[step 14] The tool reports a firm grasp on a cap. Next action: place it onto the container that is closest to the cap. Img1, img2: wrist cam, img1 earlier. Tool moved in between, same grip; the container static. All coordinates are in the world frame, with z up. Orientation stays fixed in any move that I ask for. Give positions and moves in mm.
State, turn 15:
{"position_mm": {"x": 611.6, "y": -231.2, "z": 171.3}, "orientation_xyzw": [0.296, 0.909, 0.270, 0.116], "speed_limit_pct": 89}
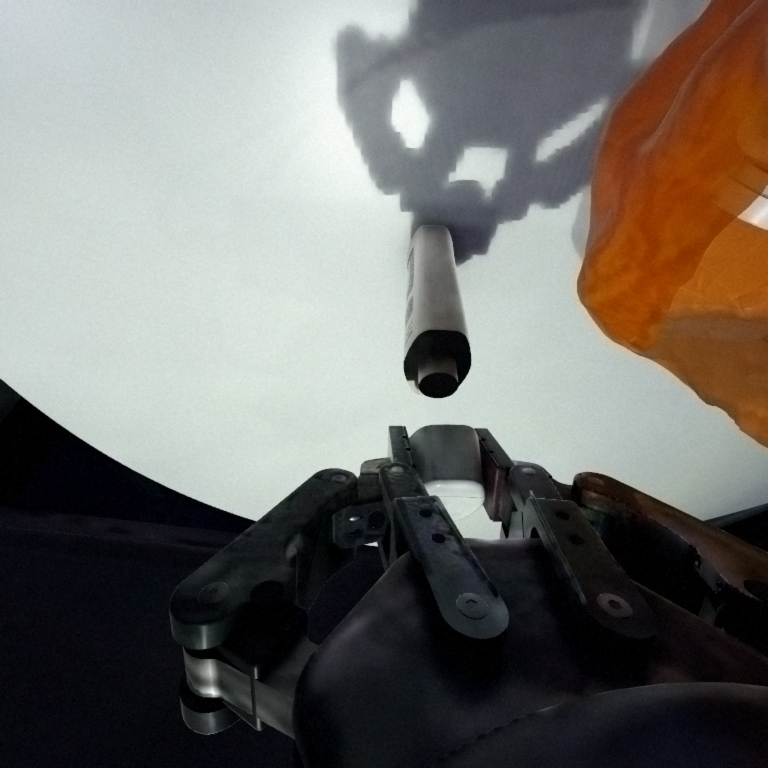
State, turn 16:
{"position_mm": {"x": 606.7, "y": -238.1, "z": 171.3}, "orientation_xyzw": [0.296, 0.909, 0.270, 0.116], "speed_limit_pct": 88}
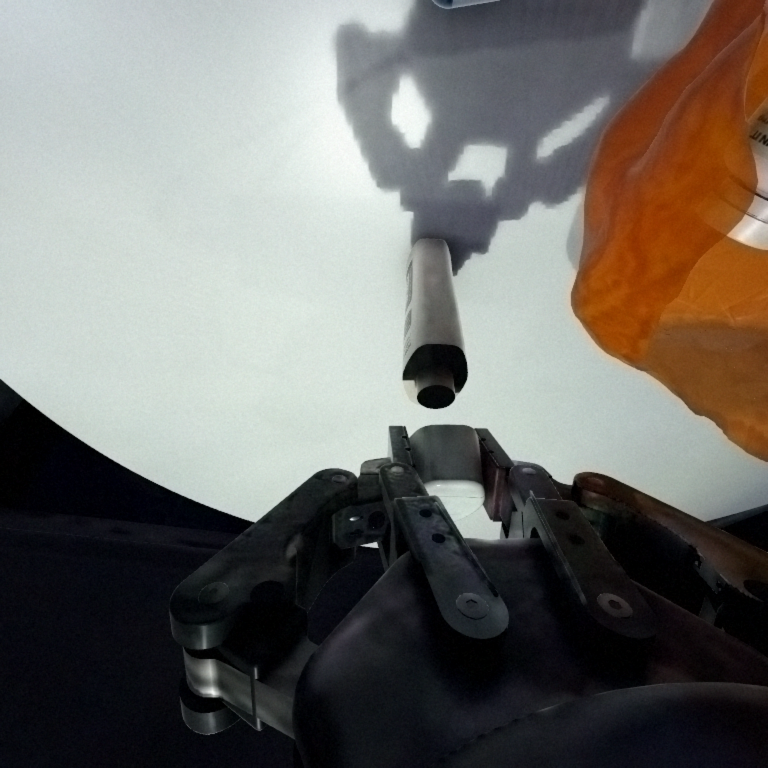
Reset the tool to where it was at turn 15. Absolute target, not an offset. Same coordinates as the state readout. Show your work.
Now at {"x": 606.7, "y": -238.1, "z": 171.3}
Move by {"x": 4.9, "y": 6.9, "z": 0.0}
x: 606.7 + 4.9 = 611.6
y: -238.1 + 6.9 = -231.2
z: 171.3 + 0.0 = 171.3
So: {"x": 611.6, "y": -231.2, "z": 171.3}
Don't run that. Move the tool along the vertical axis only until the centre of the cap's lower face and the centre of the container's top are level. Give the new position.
{"x": 606.7, "y": -238.1, "z": 140.7}
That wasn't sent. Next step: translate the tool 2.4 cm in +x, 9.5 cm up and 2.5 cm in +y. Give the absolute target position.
{"x": 630.7, "y": -213.1, "z": 266.3}
